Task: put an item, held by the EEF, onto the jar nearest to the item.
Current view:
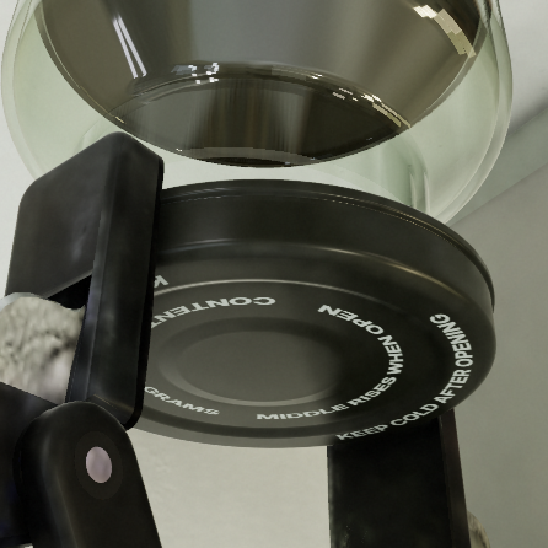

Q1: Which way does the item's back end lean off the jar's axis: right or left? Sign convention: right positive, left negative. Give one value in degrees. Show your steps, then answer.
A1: Leading end at (260, 309)
10 mm back along its center line: (259, 370)
If it were straight, that would be at (257, 369)
The difference has a component of 2.5 px right
At about 6.95 px/mm, that's 2.5 / 6.95 = 0.4 mm
Its back end leans asin(0.4 / 10) = 2° that way, so its leading end points left
So: +2
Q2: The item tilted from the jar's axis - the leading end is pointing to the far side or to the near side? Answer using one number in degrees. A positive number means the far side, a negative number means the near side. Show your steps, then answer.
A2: Leading end at (260, 309)
10 mm back along its center line: (259, 370)
If it were straight, that would be at (257, 369)
The difference has a component of 1.5 px to the far side
At about 3.22 px/mm, that's 1.5 / 3.22 = 0.5 mm
Its back end leans asin(0.5 / 10) = 3° that way, so its leading end points to the near side
So: -3
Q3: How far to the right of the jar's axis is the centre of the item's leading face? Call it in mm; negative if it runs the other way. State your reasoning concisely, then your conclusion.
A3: Leading end at (260, 309), jar at (240, 270)
Gap along the axis ≈ 9.1 mm
Pushed straight on, it lands at (262, 259)
Its miss has a component of 21.2 px right
Scale that way ≈ 6.33 px/mm
Offset = 21.2 / 6.33 = 3.3 mm
So: +3.3
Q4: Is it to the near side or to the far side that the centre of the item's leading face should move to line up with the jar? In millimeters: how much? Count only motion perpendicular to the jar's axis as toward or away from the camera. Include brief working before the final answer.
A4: Leading end at (260, 309), jar at (240, 270)
Gap along the axis ≈ 9.1 mm
Pushed straight on, it lands at (262, 259)
Its miss has a component of 12.5 px to the near side
Scale that way ≈ 3.5 px/mm
Offset = 12.5 / 3.5 = 3.6 mm
So: far side, 3.6 mm
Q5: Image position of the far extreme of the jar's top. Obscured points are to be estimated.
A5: (237, 360)
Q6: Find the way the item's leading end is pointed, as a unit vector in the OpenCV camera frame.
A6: [0.05, -0.82, 0.57]
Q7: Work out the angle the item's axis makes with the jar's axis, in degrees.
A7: 3°
